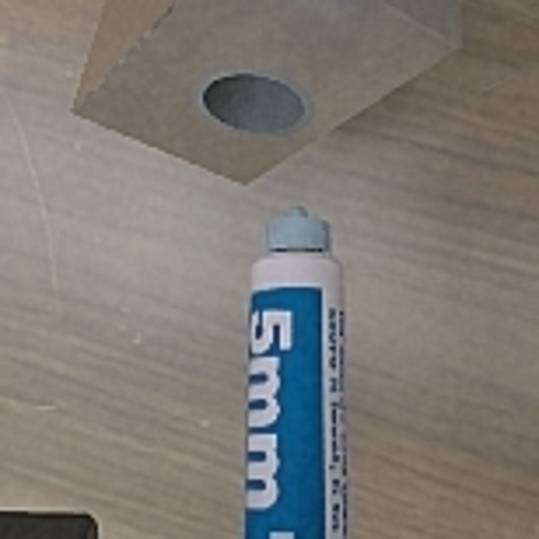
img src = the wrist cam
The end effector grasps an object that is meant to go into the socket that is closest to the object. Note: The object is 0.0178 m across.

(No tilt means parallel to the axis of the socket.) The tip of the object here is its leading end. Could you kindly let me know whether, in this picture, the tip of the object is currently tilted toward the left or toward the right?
The tip is tilted toward the left.
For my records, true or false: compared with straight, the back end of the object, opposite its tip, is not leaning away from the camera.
False
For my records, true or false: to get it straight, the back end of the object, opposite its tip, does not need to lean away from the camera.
True
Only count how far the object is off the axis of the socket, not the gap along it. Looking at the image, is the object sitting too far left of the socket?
No
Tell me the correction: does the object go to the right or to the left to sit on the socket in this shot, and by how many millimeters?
To the left, 12 millimeters
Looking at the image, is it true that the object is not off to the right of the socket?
No
